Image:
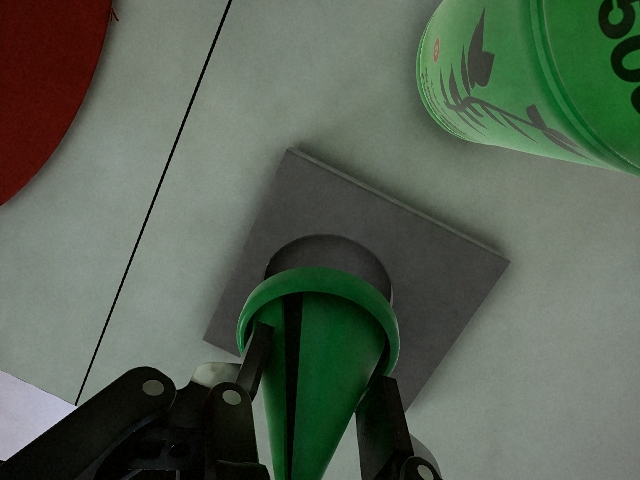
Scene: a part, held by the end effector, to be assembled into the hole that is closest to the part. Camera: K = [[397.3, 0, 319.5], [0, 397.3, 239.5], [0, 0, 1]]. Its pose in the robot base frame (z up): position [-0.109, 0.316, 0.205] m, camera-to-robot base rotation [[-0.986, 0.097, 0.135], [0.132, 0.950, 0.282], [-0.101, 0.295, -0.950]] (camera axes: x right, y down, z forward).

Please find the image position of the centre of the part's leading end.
(318, 332)
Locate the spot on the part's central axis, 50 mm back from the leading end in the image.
(303, 434)
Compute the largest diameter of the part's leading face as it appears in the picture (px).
158 px
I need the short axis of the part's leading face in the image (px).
119 px
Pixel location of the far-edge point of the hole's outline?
(313, 354)
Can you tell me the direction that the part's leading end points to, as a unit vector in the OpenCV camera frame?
[0.10, -0.49, 0.87]
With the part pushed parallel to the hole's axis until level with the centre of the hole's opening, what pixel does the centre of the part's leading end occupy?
(325, 297)
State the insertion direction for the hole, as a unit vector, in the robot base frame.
[0.00, 0.00, -1.00]
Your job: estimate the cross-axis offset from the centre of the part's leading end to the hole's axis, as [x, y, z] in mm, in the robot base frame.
[0.4, 0.3, 0.0]
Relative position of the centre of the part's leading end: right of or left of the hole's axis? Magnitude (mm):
right, 0.3 mm
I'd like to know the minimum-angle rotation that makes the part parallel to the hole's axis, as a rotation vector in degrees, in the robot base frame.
[12, -2, 0]
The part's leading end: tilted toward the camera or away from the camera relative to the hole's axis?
toward
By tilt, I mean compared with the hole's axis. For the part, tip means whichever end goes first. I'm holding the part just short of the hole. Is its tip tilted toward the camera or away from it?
Toward the camera.
